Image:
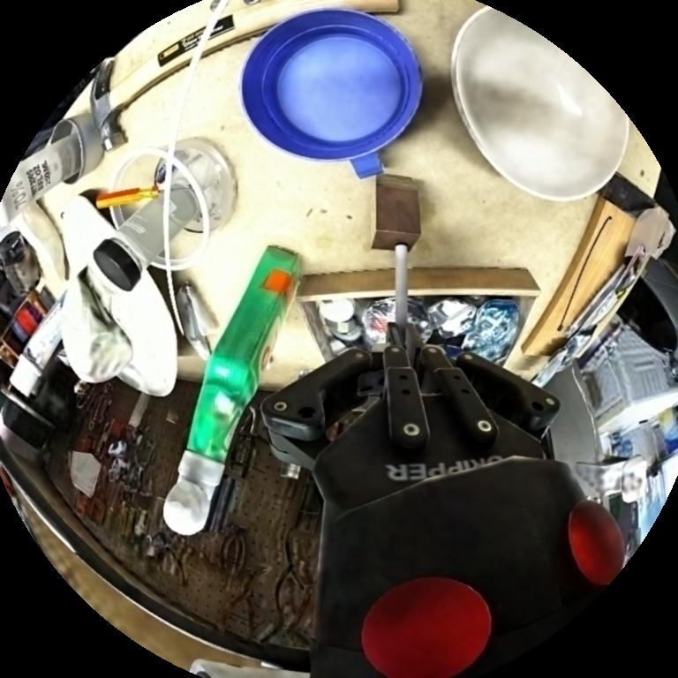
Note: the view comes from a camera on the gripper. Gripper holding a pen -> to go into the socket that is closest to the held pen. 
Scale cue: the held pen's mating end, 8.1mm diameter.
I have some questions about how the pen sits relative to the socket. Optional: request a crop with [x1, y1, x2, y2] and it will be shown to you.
[350, 210, 450, 310]
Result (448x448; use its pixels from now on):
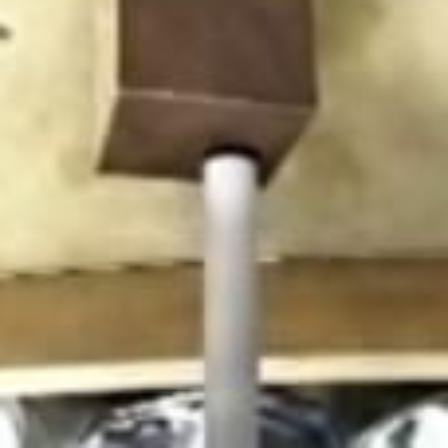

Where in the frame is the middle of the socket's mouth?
[232, 155]

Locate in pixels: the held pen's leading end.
[229, 158]

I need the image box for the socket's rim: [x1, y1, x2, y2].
[203, 144, 261, 166]

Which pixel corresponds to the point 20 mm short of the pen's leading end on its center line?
[231, 284]

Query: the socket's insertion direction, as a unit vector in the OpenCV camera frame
[0.05, -1.00, 0.02]

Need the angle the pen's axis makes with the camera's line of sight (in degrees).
69°

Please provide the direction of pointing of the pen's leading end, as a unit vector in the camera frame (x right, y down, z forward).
[0.03, -1.00, -0.02]

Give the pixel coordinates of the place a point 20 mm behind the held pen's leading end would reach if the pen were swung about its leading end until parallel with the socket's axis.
[230, 283]

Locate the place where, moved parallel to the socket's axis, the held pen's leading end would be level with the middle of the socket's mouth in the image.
[229, 146]

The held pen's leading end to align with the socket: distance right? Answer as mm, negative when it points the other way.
0.5

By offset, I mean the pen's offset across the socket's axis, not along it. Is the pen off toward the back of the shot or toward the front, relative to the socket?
Toward the front

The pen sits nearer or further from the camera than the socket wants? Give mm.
Nearer, 3.7 mm.
